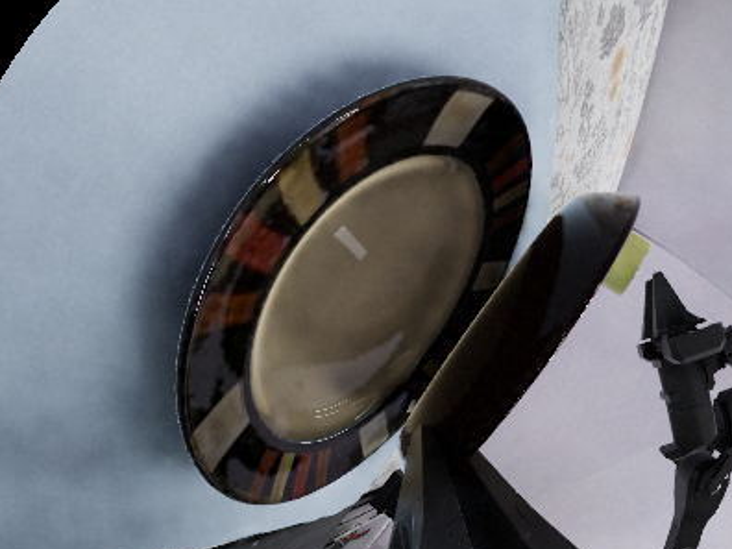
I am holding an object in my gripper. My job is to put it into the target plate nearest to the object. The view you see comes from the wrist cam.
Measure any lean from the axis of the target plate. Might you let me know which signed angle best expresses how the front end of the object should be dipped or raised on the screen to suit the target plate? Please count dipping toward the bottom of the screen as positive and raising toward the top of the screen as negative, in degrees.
+2.2°
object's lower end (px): x=485, y=314
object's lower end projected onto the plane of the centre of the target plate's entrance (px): x=453, y=293
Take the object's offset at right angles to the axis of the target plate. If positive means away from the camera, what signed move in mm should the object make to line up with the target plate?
-30.4 mm
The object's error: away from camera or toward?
Away from the camera.
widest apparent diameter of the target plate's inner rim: 464 px
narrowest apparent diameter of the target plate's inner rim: 242 px
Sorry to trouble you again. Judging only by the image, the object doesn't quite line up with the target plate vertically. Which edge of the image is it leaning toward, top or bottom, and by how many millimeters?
Top, 24.6 mm
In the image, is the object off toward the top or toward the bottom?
Top
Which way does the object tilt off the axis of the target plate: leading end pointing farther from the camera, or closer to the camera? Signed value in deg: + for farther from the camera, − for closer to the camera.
-11.8
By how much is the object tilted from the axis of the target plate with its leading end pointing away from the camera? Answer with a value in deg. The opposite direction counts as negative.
-11.8
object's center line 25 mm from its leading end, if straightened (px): x=524, y=339
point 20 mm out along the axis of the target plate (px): x=440, y=343
